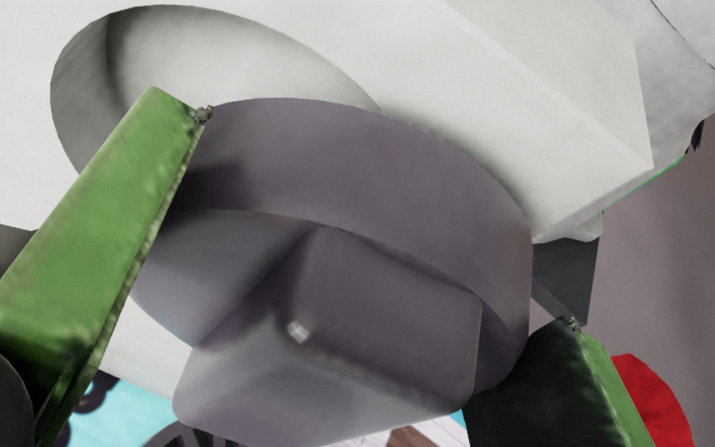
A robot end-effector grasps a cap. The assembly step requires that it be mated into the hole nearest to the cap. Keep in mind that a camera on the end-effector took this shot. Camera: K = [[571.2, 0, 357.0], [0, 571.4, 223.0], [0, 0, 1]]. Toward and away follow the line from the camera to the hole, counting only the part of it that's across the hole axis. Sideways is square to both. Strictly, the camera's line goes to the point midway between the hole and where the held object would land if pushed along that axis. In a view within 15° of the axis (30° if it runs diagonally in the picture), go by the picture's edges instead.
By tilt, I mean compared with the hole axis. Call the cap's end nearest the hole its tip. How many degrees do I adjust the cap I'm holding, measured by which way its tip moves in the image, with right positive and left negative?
2°
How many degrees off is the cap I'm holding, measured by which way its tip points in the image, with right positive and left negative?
-2°
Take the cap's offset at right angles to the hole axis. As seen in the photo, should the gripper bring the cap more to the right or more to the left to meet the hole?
It should bring it more to the left.
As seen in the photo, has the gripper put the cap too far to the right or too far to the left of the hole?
It has put it too far to the right.
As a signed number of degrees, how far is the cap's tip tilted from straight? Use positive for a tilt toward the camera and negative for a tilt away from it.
+6°
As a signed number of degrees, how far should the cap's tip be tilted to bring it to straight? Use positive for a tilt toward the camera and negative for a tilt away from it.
-6°
